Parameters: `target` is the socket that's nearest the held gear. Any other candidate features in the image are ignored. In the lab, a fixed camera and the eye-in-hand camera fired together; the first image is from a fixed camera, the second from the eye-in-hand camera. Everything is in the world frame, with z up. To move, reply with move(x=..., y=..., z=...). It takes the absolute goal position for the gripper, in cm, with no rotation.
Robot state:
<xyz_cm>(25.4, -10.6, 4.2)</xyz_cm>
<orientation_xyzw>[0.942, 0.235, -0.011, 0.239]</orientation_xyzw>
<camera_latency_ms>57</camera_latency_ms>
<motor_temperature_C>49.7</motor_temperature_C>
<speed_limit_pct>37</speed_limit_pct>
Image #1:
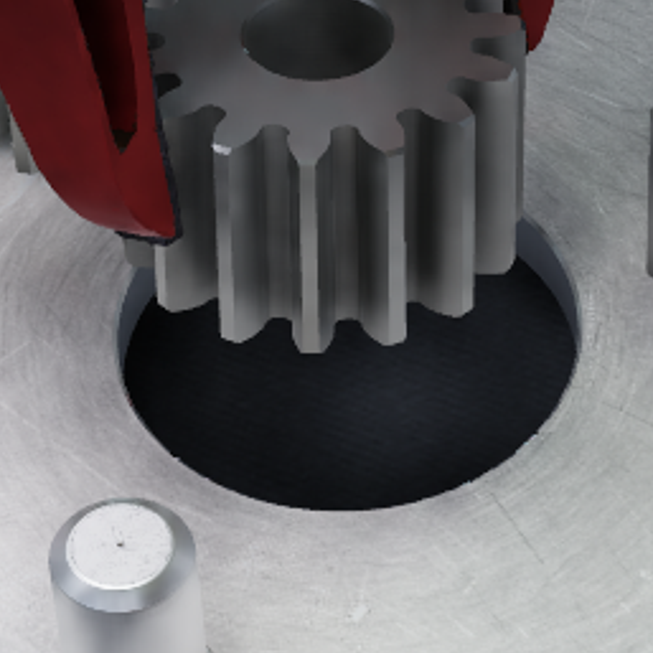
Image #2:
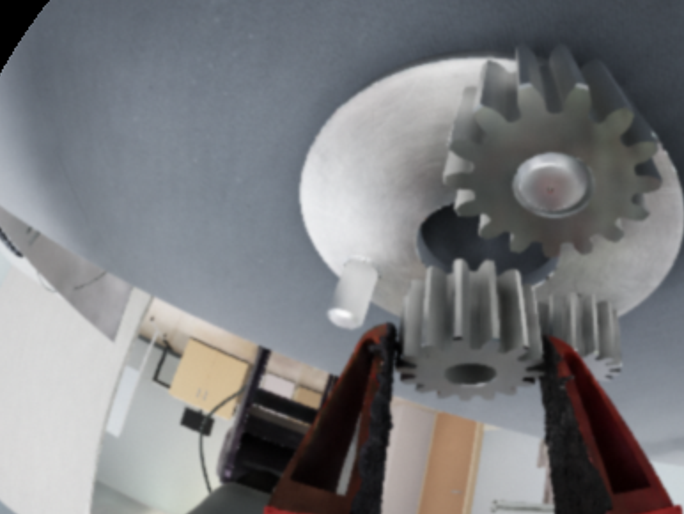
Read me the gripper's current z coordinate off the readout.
4.2
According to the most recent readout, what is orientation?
[0.942, 0.235, -0.011, 0.239]
